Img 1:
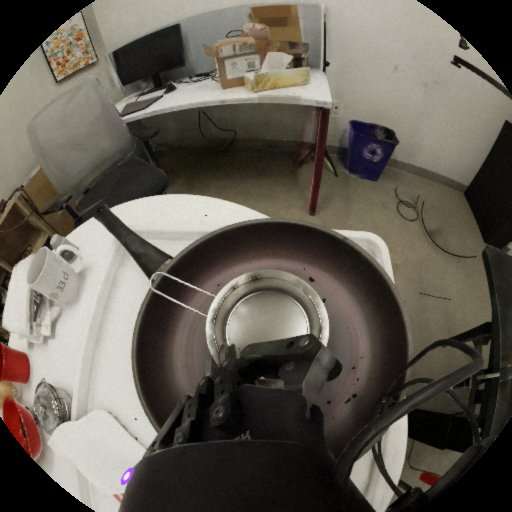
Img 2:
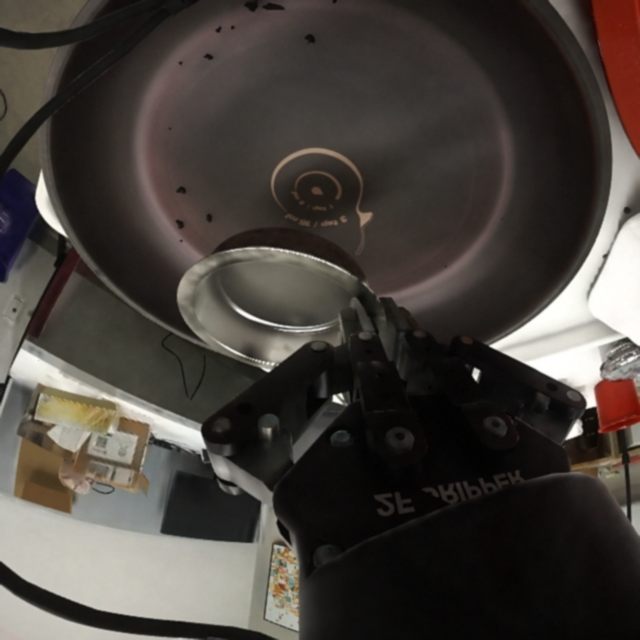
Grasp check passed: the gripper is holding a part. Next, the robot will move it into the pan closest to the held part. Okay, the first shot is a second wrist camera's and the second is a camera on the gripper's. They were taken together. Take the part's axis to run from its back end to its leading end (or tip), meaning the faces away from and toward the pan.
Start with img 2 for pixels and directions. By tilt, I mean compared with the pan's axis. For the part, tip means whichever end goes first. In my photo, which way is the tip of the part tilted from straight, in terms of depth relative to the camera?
Away from the camera
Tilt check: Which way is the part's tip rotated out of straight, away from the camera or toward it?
The tip is rotated 3.1° away from the camera.
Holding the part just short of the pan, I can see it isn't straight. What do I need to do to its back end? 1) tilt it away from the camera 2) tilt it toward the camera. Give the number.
1
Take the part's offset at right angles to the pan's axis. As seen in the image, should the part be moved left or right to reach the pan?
Right
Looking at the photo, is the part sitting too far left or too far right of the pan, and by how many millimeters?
Too far left, 6 mm
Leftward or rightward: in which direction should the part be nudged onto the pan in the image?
Rightward
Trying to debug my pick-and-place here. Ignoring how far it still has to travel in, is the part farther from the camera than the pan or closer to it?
Farther
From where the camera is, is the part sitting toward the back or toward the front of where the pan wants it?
back
